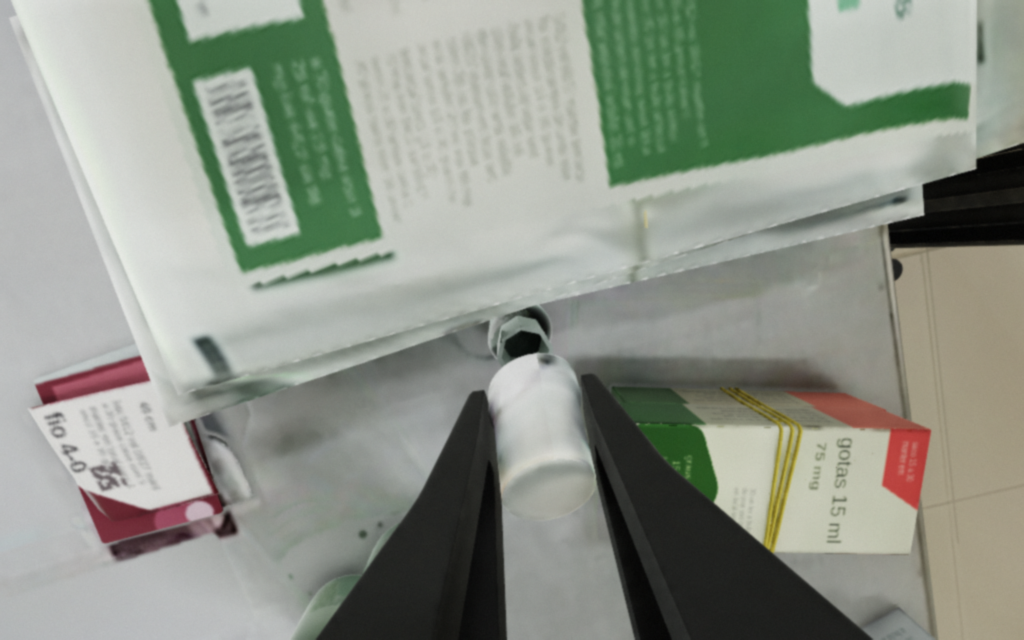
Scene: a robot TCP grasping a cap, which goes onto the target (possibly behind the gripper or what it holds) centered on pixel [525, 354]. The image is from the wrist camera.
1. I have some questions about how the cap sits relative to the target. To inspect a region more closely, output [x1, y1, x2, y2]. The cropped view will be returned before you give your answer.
[390, 290, 640, 540]
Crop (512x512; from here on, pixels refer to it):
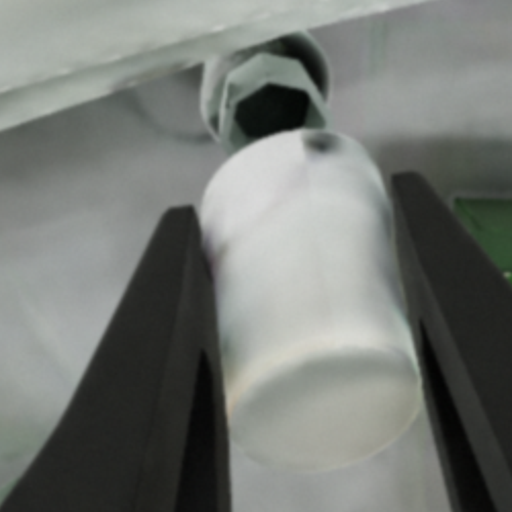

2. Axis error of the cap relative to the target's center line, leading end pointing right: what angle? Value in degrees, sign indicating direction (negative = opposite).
-3

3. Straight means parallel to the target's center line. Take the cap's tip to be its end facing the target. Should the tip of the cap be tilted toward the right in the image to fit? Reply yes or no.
yes

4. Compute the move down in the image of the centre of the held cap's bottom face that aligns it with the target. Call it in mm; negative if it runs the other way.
-2.0

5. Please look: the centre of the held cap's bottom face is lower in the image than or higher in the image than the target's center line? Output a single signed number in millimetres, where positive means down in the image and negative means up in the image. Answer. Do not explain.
2.0

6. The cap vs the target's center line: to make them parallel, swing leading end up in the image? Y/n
no

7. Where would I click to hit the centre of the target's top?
x=277, y=131

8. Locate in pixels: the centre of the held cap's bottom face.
x=290, y=199

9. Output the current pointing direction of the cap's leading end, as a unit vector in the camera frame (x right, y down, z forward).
[-0.07, -0.53, 0.84]

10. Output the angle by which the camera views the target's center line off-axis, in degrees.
13 deg

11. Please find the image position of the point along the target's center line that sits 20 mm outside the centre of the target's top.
x=284, y=165

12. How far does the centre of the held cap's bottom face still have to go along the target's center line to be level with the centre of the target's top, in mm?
Unclear when looking along the axis: roughly 25 to 40 mm. A look from the side would help.

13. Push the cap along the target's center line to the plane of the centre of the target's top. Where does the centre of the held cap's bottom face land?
x=278, y=144
